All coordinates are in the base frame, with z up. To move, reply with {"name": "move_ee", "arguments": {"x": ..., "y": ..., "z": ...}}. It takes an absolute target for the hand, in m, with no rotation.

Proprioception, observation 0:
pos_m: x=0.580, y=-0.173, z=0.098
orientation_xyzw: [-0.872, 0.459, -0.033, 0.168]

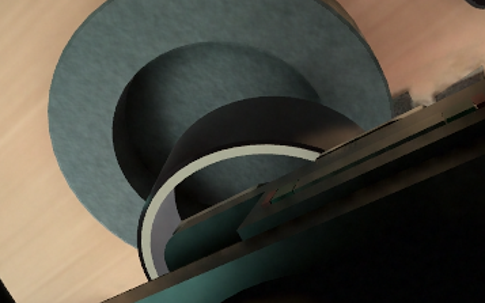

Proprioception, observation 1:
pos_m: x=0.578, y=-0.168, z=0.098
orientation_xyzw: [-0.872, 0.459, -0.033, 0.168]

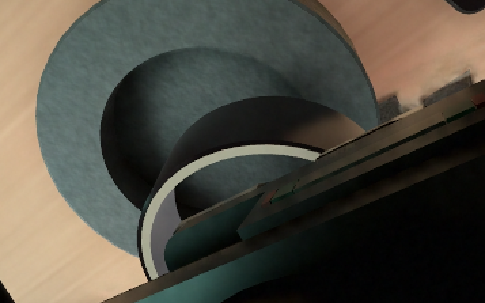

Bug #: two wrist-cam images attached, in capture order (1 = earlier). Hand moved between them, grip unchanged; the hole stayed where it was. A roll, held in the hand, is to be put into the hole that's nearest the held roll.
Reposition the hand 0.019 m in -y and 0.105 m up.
{"name": "move_ee", "arguments": {"x": 0.578, "y": -0.187, "z": 0.203}}
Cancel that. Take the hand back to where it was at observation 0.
{"name": "move_ee", "arguments": {"x": 0.580, "y": -0.173, "z": 0.098}}
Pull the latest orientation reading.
[-0.872, 0.459, -0.033, 0.168]
